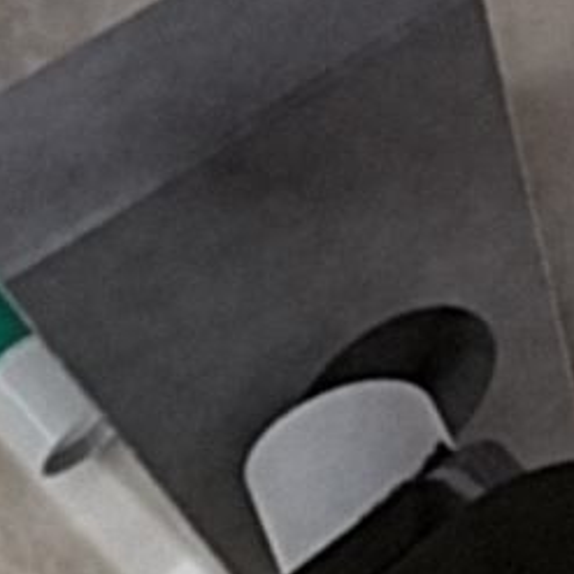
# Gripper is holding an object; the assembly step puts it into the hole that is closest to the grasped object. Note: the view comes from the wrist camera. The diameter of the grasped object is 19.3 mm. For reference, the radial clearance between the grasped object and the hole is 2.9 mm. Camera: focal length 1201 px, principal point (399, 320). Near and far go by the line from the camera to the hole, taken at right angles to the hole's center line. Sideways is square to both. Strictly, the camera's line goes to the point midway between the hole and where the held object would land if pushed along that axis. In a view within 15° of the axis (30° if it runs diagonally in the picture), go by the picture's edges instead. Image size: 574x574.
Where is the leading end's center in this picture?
(341, 446)

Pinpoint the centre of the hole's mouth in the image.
(396, 403)

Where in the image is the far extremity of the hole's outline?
(434, 456)

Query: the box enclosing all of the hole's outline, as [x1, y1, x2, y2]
[288, 305, 496, 493]

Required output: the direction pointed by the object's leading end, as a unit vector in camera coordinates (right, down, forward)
[-0.38, -0.73, 0.57]

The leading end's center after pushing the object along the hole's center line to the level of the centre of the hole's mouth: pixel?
(319, 415)

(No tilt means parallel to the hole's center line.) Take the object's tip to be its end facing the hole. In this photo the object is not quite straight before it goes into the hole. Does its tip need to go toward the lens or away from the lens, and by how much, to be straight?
Away from the lens, 4°

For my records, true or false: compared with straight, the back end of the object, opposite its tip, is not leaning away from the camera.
False

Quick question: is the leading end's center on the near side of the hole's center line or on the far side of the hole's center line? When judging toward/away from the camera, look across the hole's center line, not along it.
near side

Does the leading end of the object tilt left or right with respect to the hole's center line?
right

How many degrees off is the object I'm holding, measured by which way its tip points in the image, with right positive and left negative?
11°

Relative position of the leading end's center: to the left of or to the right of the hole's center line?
left
